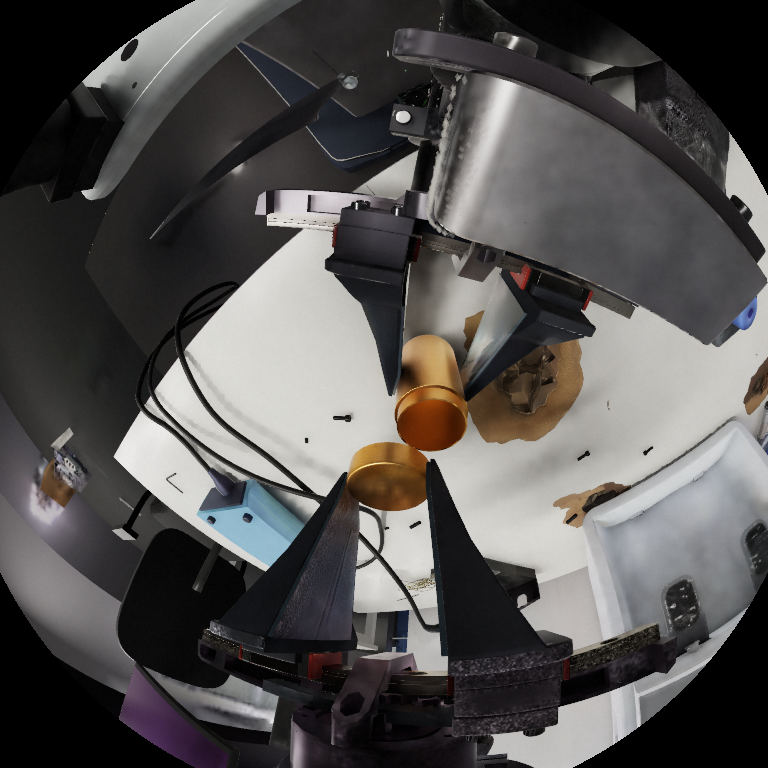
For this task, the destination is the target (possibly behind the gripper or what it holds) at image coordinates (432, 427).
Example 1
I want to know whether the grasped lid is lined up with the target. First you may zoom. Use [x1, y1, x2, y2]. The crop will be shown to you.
[330, 340, 550, 560]
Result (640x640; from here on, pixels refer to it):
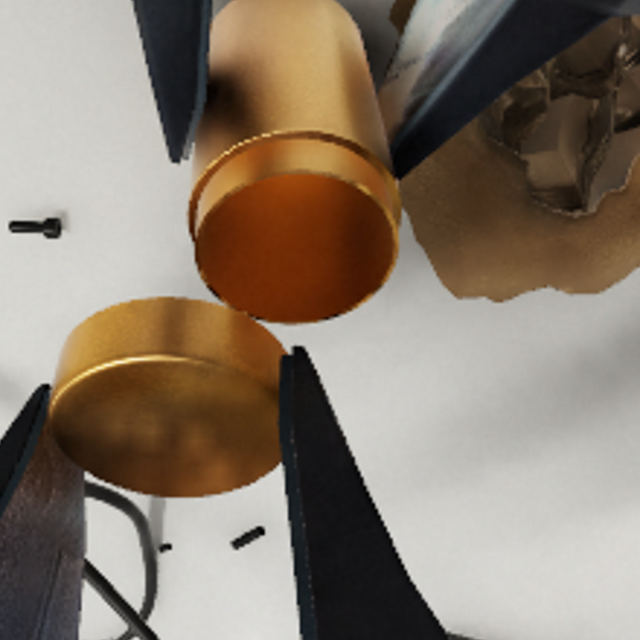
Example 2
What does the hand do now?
Shift the grasped lid 17 mm right and 10 mm toward the camera. Then slide it straight on.
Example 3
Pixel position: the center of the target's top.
[297, 253]
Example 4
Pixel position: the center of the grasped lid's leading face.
[175, 378]
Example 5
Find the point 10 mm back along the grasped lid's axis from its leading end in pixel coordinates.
[169, 435]
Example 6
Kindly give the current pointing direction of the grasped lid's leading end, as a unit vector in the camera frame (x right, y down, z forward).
[0.09, -0.55, 0.83]
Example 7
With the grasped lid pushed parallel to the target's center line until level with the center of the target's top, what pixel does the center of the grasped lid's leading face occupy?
[182, 298]
